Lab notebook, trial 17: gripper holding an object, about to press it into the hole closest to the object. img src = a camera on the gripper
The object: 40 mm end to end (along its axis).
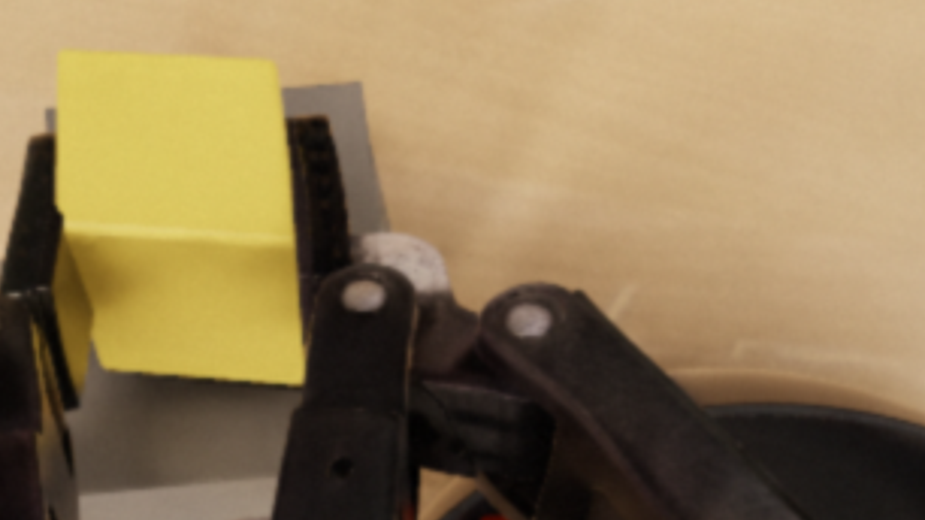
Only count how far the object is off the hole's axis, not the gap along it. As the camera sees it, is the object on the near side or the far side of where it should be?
the near side

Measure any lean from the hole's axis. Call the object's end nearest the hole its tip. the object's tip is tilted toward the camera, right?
yes

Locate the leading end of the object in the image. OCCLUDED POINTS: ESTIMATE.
[197, 291]

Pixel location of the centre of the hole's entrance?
[198, 281]

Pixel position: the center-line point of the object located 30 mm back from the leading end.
[177, 180]

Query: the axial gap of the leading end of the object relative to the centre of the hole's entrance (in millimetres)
4.2 mm

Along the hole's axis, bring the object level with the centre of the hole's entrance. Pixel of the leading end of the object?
[198, 300]
